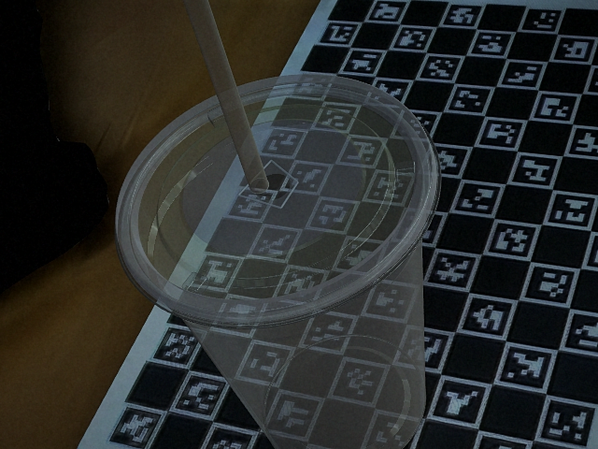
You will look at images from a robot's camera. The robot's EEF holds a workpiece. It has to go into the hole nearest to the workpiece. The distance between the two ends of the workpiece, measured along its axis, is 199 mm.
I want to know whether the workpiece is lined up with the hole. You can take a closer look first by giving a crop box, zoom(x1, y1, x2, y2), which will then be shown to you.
zoom(210, 100, 390, 280)
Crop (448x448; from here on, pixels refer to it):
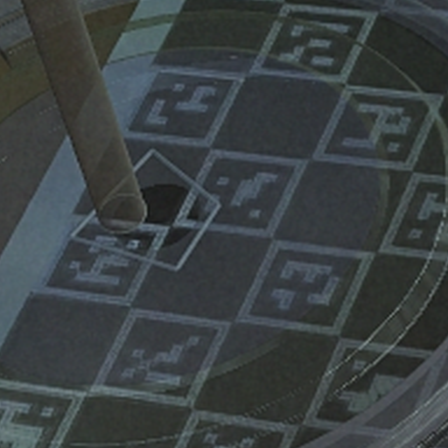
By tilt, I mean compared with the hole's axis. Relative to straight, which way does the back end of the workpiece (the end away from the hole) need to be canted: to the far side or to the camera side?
Far side
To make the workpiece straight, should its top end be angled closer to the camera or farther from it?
It should be angled farther from the camera.
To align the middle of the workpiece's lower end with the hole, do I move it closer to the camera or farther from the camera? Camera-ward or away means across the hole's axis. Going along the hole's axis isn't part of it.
farther
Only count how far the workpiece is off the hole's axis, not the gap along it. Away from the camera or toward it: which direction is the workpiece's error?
Toward the camera.
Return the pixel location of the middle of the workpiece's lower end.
(122, 214)
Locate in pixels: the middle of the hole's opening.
(144, 209)
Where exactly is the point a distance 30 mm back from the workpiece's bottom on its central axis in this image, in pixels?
(68, 55)
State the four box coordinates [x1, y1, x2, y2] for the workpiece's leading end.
[97, 193, 147, 234]
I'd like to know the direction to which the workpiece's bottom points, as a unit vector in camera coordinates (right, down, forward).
[0.17, 0.56, 0.81]
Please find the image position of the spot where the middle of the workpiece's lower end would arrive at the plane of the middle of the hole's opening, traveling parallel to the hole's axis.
(130, 237)
